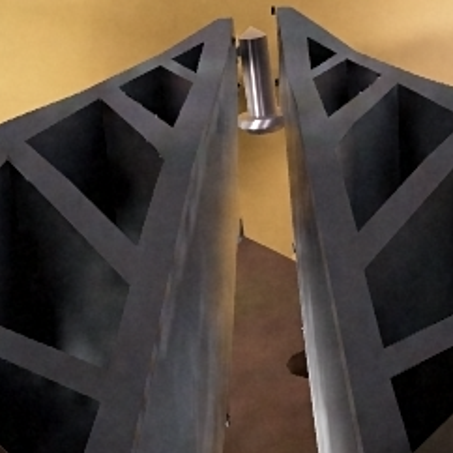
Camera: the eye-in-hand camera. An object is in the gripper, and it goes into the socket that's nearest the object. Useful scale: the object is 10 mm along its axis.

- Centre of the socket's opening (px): (315, 362)
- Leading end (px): (266, 131)
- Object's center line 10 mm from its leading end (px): (251, 30)
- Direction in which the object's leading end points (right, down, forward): [0.14, 0.98, 0.15]
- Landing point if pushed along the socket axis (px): (301, 384)
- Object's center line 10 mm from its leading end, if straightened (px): (252, 32)

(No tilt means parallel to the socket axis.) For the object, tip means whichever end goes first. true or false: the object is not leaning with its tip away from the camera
true

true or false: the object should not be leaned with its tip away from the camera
false

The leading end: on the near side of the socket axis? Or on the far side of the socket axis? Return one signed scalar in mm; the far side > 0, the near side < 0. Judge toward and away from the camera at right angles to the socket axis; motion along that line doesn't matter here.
-4
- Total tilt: 6 degrees
